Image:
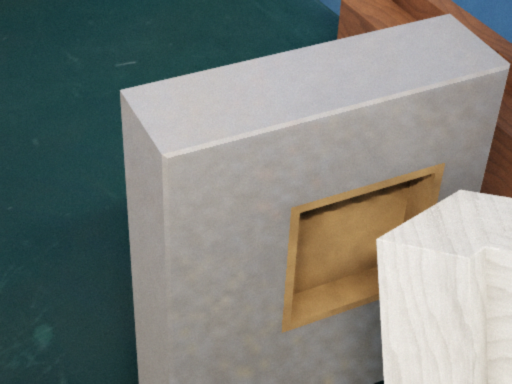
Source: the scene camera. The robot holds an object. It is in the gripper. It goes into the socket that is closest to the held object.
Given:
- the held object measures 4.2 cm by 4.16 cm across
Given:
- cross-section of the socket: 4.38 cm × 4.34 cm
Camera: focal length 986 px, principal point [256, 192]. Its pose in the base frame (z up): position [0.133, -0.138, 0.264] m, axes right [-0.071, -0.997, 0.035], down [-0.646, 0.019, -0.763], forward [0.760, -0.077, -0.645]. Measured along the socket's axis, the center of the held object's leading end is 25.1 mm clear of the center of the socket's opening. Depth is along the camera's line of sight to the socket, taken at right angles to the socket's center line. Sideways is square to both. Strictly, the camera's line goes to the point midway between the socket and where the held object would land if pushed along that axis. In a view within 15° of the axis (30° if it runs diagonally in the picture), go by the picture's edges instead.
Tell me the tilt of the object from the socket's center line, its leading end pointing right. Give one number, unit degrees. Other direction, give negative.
-32.2
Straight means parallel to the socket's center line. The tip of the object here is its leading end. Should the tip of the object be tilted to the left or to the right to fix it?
The tip should be tilted to the right.
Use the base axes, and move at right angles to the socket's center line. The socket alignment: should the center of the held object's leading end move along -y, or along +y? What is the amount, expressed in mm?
3 mm +y
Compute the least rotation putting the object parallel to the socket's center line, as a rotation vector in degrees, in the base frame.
[7, -18, -25]
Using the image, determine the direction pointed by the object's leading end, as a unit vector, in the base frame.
[0.63, 0.70, -0.33]
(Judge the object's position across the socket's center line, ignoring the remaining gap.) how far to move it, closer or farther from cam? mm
farther, 4 mm
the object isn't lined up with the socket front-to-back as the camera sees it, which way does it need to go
back, away from the camera
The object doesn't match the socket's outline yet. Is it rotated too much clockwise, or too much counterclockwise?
It's rotated too much clockwise.
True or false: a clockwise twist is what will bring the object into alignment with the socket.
False
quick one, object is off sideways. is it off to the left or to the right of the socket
to the right
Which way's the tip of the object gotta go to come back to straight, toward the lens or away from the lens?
Toward
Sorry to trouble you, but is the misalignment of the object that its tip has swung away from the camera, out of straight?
Yes
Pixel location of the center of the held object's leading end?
[422, 285]
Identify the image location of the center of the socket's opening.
[361, 249]
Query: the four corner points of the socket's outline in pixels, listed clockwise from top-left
[299, 213], [435, 172], [414, 281], [290, 323]
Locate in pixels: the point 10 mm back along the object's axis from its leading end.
[455, 293]
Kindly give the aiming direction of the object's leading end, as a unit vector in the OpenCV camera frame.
[-0.76, -0.14, 0.64]
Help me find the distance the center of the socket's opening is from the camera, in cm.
28.7 cm
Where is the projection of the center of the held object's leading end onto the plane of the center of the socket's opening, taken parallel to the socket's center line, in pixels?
[374, 228]
